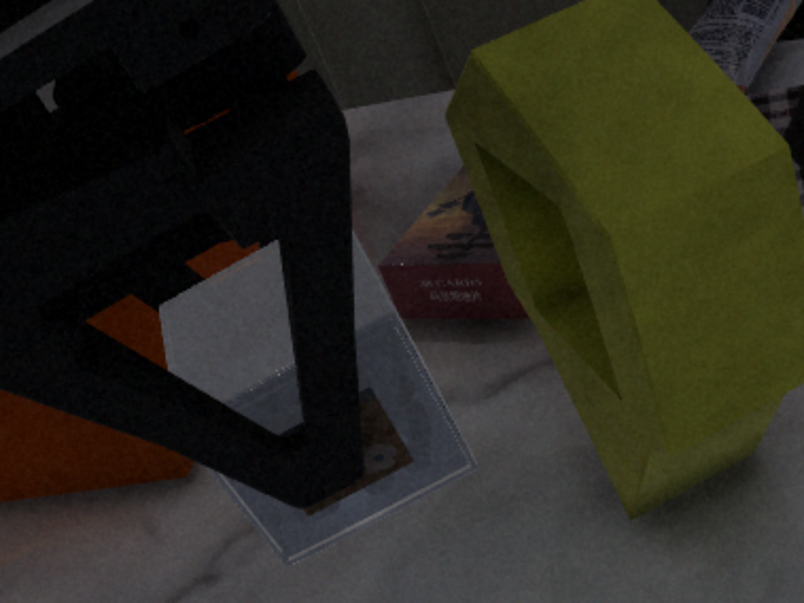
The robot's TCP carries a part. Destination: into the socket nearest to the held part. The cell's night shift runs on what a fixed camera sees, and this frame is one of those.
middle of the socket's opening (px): (546, 265)
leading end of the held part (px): (408, 334)
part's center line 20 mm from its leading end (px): (320, 381)
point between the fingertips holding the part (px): (311, 424)
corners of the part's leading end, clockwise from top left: (339, 204), (418, 350), (480, 470), (395, 311)
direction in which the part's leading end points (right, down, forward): [0.88, -0.47, -0.06]
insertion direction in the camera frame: [0.90, -0.44, 0.02]
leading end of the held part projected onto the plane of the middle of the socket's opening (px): (546, 265)

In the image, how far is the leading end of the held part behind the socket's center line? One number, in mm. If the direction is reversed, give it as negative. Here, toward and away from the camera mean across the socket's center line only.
0

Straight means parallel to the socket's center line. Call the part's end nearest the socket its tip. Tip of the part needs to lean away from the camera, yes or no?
Yes

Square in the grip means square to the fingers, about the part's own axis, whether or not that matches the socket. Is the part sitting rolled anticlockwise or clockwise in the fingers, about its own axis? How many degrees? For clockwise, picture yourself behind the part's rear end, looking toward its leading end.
clockwise, 4.2°

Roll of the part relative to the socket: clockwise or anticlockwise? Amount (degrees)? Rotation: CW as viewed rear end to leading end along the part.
clockwise, 6.4°

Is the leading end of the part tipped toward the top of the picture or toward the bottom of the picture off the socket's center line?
up

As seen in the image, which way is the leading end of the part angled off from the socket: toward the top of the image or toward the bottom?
top
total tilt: 5.1°
